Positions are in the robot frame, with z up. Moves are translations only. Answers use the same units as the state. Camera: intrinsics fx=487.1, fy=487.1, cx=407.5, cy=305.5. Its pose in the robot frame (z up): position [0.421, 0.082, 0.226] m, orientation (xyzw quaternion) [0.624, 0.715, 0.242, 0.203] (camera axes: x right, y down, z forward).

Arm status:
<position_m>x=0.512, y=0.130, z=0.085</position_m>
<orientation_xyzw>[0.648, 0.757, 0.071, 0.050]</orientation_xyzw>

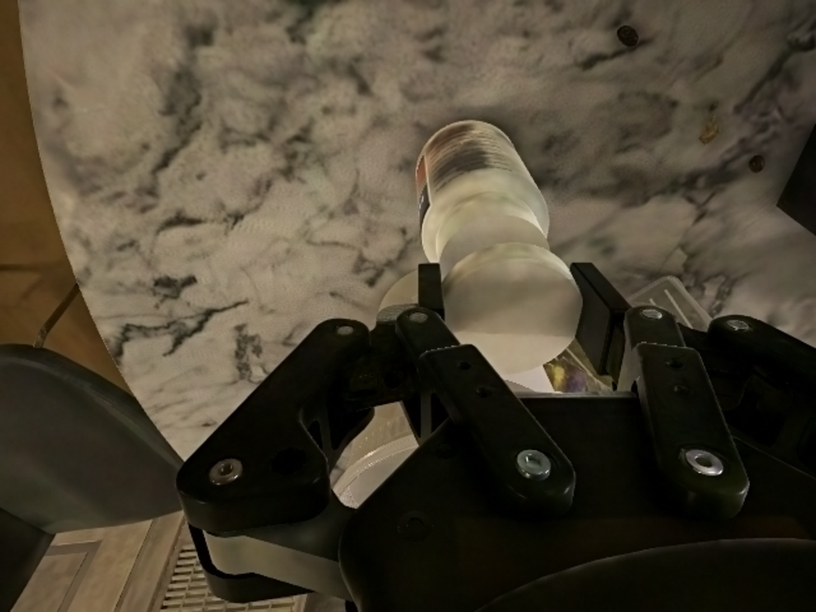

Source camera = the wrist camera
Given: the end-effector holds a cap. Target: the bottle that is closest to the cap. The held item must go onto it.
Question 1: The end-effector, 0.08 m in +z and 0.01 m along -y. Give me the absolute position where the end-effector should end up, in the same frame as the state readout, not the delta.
x=0.512, y=0.120, z=0.165
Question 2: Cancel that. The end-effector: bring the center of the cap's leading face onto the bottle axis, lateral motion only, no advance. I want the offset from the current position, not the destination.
x=-0.003, y=-0.001, z=0.000
